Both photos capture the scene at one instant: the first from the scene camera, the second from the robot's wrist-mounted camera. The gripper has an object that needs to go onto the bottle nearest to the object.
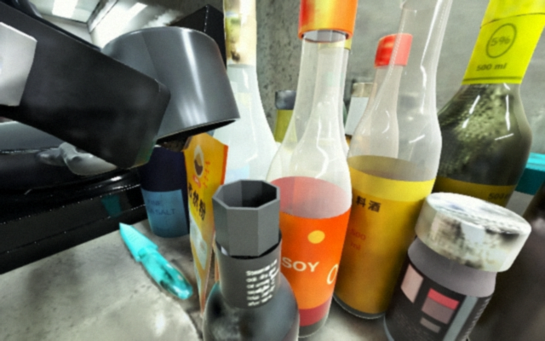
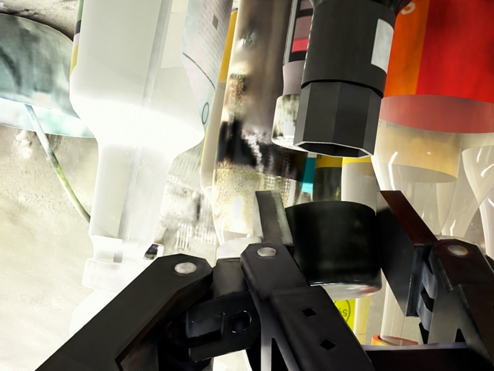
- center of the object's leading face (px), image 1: (193, 133)
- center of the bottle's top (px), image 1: (247, 192)
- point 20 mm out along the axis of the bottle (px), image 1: (246, 144)
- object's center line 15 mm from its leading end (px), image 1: (176, 87)
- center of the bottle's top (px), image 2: (332, 150)
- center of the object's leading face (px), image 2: (322, 216)
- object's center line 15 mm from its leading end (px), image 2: (326, 263)
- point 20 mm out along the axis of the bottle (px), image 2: (324, 205)
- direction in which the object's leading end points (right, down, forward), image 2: [-0.03, -0.94, 0.34]
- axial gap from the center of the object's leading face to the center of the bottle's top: 0.025 m
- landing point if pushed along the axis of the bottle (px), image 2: (333, 140)
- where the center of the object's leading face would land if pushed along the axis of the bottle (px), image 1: (201, 198)
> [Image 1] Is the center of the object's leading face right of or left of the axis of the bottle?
left
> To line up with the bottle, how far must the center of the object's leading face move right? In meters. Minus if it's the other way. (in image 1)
0.018
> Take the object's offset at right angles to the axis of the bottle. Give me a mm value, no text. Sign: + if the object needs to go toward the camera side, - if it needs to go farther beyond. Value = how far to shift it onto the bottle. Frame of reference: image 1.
-1
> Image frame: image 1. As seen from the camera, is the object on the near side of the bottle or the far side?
near
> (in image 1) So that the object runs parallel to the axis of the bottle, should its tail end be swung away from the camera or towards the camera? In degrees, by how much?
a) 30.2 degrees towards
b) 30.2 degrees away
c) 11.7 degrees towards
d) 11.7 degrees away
c
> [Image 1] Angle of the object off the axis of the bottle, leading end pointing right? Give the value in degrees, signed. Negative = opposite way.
14.7
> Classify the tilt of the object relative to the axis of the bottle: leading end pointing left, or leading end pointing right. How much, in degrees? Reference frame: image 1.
14.7 degrees right
